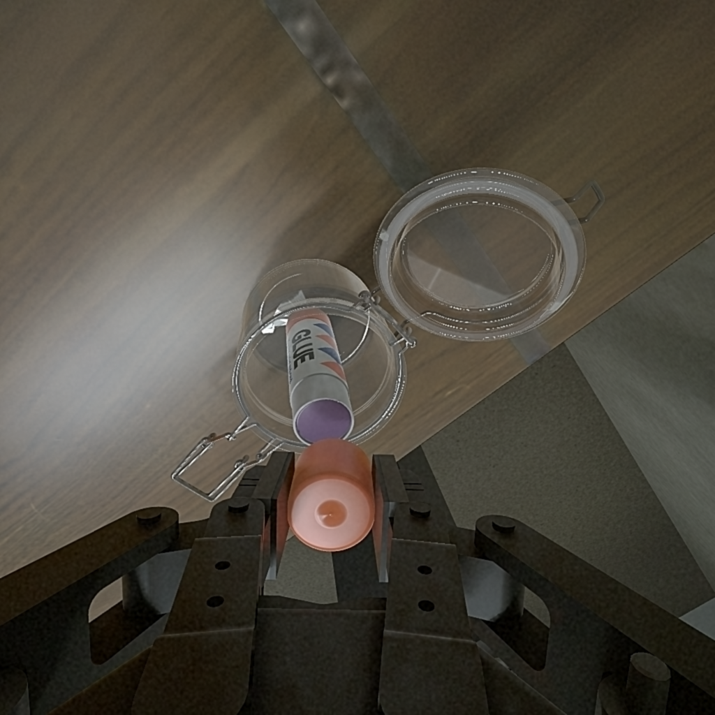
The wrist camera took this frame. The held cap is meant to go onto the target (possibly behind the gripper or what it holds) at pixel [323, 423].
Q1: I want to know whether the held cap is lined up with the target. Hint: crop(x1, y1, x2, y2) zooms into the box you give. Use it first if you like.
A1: crop(240, 380, 450, 590)
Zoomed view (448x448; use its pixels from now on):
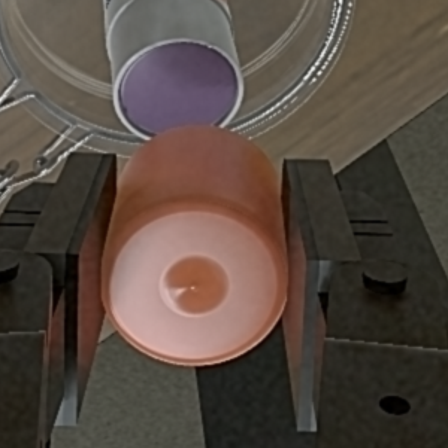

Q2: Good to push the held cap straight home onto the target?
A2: No. Swing the held cap's tail end 6° to the right and 15° away from the viewer, pivoting on its leading end. Then push it straight on.
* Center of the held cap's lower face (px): [199, 201]
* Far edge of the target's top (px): [187, 144]
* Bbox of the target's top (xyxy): [113, 38, 244, 144]
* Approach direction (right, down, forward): [-0.16, -0.46, 0.87]
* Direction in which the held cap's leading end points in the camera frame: [-0.02, -0.23, 0.97]
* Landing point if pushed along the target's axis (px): [181, 92]
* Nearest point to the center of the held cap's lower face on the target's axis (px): [196, 202]
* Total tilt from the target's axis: 16°
